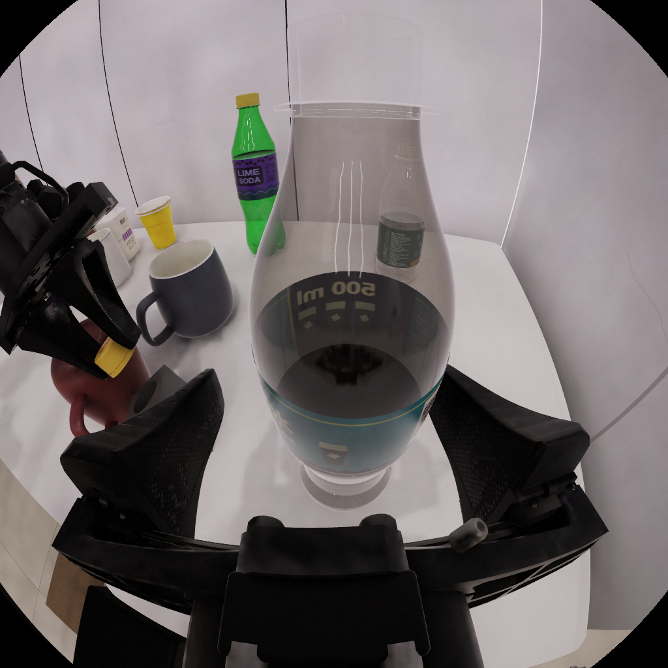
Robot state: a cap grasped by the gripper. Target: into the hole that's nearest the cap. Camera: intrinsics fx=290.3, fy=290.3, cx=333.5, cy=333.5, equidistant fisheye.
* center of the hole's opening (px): [144, 396]
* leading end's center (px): [123, 359]
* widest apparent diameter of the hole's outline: 39 px
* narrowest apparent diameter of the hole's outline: 12 px
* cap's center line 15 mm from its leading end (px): [108, 346]
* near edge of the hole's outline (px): [149, 401]
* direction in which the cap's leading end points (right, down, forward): [0.47, 0.62, 0.63]
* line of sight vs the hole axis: 72°
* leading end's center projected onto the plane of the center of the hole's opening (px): [158, 388]
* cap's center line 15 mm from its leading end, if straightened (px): [108, 345]
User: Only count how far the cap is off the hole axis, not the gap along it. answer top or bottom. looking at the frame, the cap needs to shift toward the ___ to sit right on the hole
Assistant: bottom
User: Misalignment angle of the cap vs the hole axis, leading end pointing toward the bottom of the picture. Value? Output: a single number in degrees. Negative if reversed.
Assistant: -2
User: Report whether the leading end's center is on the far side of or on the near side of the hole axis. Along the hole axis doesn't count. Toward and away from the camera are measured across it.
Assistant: near side
